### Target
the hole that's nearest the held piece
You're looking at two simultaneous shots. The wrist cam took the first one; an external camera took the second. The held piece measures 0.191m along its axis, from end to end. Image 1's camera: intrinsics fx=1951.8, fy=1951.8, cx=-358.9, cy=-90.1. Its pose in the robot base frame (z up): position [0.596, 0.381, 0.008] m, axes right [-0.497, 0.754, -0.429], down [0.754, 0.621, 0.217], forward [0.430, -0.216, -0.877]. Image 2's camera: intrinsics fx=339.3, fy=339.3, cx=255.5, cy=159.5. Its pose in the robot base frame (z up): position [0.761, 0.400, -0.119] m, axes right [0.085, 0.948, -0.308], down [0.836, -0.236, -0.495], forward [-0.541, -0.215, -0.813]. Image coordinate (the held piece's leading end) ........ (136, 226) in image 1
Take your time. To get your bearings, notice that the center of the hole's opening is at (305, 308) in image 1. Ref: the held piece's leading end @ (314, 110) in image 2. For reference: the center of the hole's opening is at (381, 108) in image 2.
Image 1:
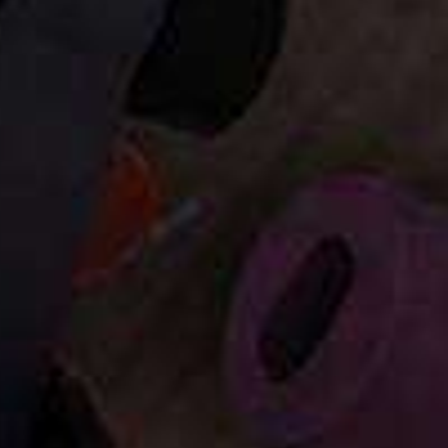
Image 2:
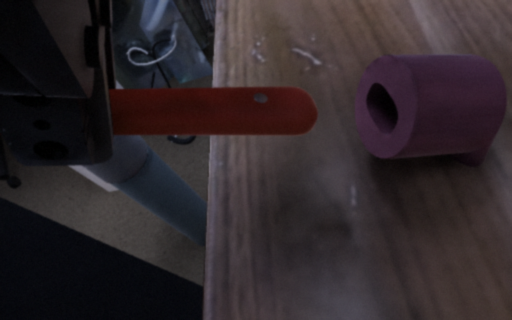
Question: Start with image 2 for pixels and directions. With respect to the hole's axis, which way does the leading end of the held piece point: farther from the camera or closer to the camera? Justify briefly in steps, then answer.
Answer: If it were straight, the held piece would be seen about 66° from end-on
It's seen about 65° from end-on
Its back end leans 66 - 65 = 1° closer to the camera, so its leading end points farther from the camera
Answer: farther
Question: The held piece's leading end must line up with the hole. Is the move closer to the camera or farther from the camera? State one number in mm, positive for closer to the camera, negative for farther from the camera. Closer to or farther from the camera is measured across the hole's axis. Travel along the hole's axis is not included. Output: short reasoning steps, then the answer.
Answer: Image 2: leading end at (314, 110), hole at (381, 108)
Image 1: leading end at (136, 226), hole at (305, 308)
Let g be the gap along the axis, d the offset away from image 2's camera, and s the offset downward in image 2
s ≈ -0.2 mm
In image 2 it looks 20.0 mm out along the axis: 0.83 g + 0.56 d = 20.0
In image 1 it looks -1.6 mm across the axis (down is positive): -0.95 d + 0.32 s = -1.6
Solving: g = 23.0 mm, d = 1.6 mm
Answer: 1.6
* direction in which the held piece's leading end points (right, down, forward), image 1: [0.91, 0.36, 0.21]
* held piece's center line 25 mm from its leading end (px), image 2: (237, 110)
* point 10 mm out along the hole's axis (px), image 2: (353, 109)
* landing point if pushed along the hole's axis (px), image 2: (378, 107)
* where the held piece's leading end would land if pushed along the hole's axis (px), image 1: (308, 295)
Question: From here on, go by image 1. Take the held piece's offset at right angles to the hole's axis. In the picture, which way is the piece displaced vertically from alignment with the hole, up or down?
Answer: Up
